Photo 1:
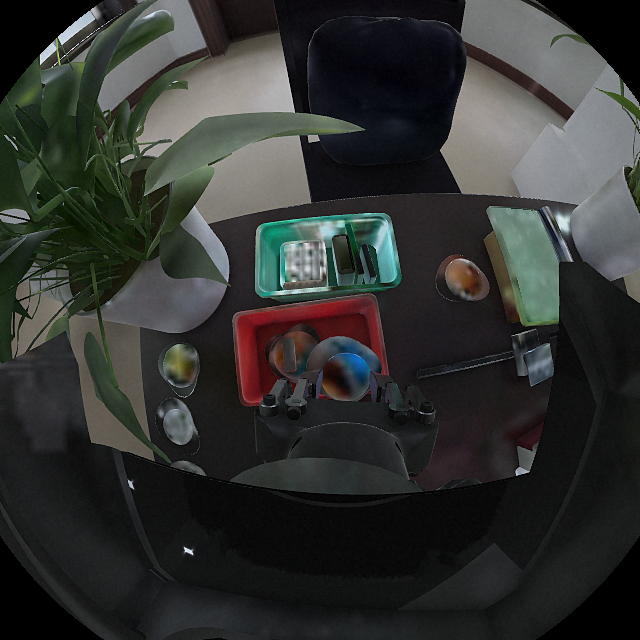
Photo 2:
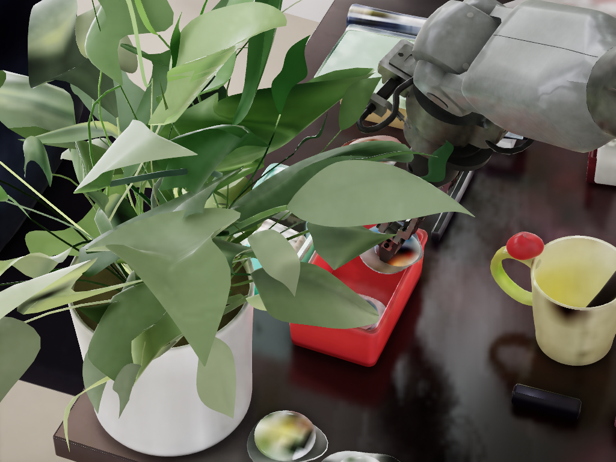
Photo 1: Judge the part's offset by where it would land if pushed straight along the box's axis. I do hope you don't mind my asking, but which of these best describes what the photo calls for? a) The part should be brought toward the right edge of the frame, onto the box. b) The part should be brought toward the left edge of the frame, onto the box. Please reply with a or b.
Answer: b

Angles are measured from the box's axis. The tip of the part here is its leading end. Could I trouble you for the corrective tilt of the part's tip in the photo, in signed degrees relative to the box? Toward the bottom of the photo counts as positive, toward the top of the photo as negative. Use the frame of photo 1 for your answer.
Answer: +8°

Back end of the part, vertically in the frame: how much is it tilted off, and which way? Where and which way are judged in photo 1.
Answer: 8°, down

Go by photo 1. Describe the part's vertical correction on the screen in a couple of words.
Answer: Move it up

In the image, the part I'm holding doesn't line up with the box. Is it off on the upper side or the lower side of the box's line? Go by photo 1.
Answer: lower
